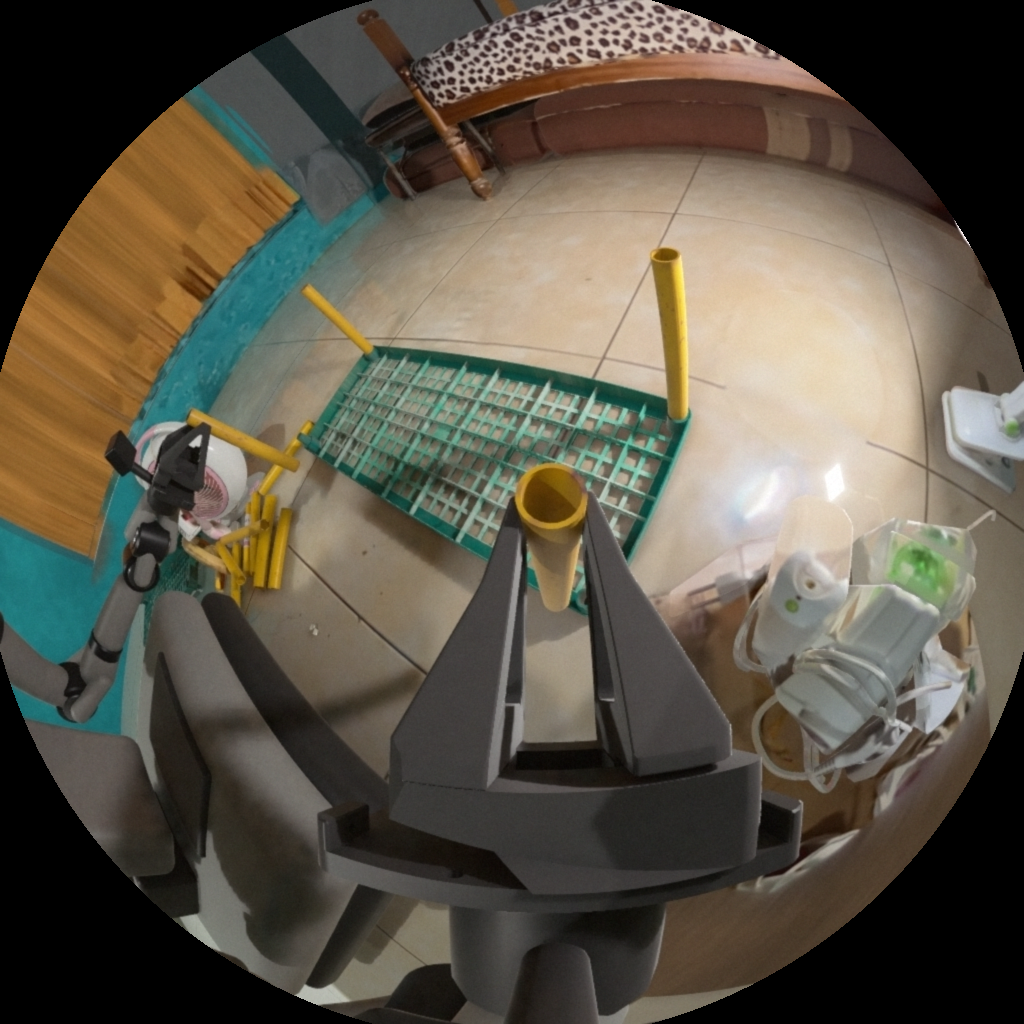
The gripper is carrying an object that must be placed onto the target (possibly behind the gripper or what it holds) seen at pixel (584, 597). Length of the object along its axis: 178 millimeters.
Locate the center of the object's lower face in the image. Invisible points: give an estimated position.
(556, 598)

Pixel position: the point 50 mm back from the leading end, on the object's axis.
(555, 585)

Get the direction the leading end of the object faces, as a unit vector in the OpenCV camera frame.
[0.12, 0.38, 0.92]

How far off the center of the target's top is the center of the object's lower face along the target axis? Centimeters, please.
Can't tell exactly when looking along the axis: probably 2 to 5 cm. A look from the side would settle it.

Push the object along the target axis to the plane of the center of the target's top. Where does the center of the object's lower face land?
(565, 602)

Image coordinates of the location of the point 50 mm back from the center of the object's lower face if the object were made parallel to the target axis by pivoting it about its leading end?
(533, 588)

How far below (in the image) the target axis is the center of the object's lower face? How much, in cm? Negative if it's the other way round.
0.3

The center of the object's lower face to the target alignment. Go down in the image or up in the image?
up

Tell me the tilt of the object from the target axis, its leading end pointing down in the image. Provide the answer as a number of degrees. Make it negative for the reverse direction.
1

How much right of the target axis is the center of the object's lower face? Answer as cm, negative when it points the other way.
-1.6

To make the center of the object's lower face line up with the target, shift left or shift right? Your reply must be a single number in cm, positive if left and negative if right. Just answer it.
-1.6

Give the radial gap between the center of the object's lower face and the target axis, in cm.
1.6 cm
